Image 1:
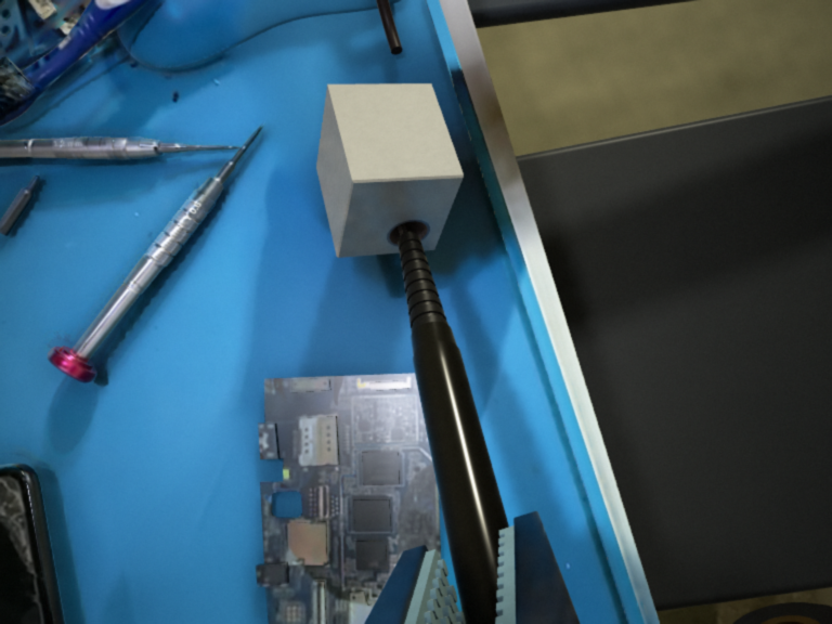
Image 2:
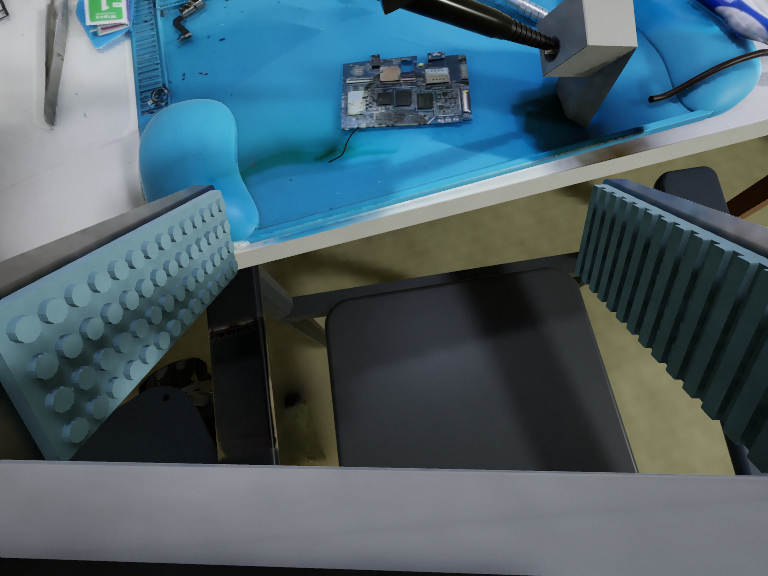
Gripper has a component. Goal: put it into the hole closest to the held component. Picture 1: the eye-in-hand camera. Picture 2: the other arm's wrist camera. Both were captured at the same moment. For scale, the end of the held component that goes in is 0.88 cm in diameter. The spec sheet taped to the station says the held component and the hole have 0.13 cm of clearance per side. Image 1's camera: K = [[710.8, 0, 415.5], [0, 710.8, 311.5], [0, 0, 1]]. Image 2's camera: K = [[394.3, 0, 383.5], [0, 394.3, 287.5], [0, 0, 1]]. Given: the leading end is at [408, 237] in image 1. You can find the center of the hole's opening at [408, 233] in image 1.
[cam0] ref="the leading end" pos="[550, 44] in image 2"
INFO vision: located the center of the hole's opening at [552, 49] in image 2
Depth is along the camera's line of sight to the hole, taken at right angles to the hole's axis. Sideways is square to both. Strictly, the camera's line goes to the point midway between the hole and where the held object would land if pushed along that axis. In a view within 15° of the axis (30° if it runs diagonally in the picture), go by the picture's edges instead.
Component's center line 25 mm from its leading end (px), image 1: [423, 302]
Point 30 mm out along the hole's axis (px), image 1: [434, 322]
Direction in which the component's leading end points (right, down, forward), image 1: [-0.17, -0.75, 0.64]
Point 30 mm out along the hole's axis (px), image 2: [508, 48]
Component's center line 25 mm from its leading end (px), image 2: [519, 33]
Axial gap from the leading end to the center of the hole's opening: 3 mm
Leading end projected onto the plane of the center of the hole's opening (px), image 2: [554, 45]
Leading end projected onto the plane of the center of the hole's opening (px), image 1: [405, 229]
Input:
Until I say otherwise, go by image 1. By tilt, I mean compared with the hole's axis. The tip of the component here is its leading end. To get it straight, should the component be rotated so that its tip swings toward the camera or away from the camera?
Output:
Toward the camera
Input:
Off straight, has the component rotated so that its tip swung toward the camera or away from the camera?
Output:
Away from the camera
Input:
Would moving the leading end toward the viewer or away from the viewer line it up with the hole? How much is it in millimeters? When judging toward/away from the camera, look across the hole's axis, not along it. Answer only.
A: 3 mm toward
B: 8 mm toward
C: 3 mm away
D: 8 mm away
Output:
C
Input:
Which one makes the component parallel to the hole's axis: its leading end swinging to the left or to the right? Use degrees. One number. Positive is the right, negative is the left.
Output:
-2.0
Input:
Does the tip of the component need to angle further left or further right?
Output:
Further left
